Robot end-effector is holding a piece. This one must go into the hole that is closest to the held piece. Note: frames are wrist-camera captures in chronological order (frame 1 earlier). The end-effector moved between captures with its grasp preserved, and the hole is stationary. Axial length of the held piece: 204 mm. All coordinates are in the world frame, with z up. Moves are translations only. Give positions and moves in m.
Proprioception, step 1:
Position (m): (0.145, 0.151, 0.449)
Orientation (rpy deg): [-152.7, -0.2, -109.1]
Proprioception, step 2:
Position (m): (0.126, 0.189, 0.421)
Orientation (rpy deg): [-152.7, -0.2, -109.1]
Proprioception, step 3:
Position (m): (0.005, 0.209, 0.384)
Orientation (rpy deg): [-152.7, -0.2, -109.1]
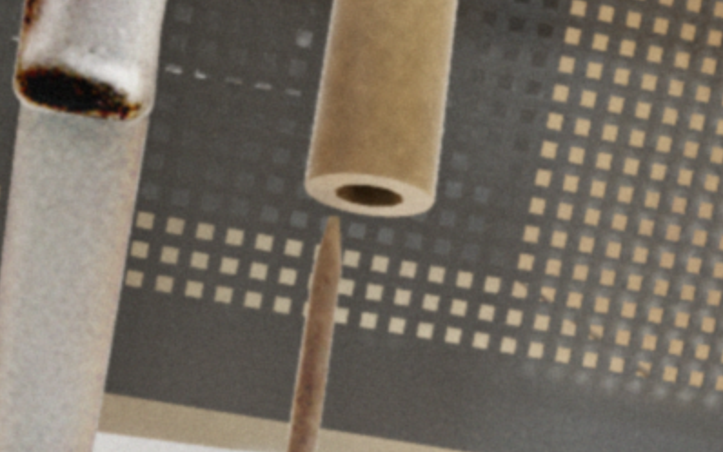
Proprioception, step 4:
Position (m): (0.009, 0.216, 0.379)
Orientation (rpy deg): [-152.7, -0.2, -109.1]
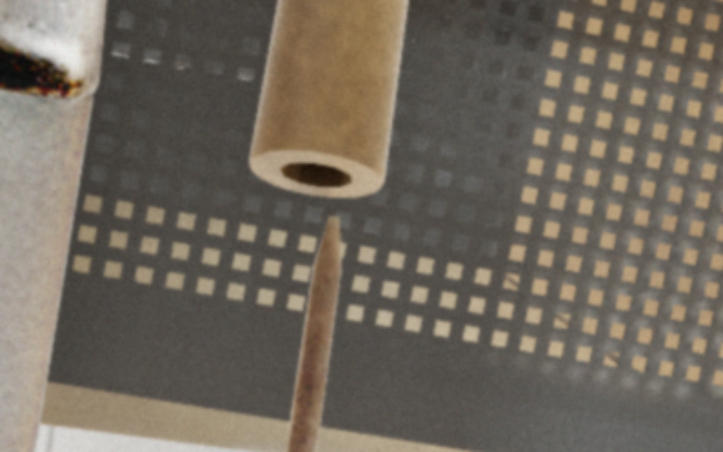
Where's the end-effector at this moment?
(0.009, 0.216, 0.379)
